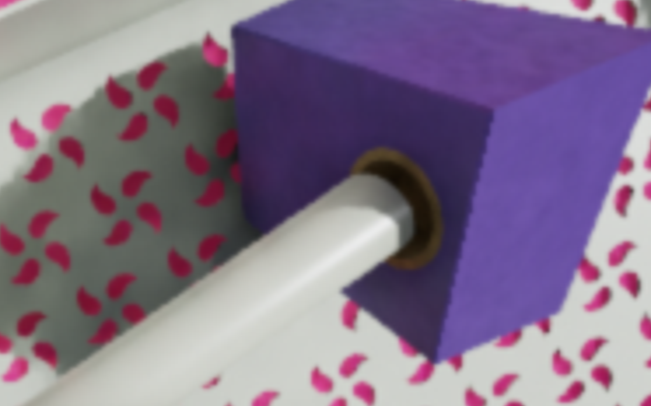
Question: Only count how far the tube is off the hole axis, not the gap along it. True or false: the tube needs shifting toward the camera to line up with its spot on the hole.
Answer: False
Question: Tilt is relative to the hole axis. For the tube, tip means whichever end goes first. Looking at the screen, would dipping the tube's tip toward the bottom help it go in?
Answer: Yes
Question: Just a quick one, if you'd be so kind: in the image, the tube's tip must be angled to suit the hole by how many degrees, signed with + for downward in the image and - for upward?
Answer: +11°
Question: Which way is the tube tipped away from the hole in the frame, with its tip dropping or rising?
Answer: rising
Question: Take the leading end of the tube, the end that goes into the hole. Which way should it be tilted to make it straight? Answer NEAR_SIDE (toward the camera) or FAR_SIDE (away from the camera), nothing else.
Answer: NEAR_SIDE
